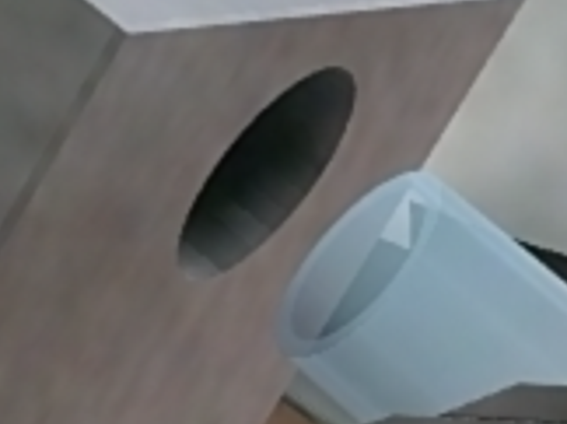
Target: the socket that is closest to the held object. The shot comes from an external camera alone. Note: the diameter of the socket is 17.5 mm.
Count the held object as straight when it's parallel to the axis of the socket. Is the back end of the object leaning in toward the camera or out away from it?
toward
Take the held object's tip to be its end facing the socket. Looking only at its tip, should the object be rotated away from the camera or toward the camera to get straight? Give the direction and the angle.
Toward the camera, 4°
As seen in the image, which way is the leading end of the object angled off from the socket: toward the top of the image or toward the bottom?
top
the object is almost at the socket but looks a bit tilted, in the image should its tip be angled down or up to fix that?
its tip should be angled down.
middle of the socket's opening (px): [267, 174]
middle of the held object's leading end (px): [358, 265]
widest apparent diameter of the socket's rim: 263 px
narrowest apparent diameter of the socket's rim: 91 px
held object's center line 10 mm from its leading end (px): [467, 358]
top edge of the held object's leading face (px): [435, 175]
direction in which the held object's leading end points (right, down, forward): [-0.70, -0.60, 0.38]
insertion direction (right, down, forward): [-0.74, -0.59, 0.32]
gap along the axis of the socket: 9.5 mm
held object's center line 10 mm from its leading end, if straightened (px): [473, 356]
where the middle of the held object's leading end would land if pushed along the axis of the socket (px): [252, 180]
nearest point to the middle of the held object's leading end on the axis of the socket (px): [373, 259]
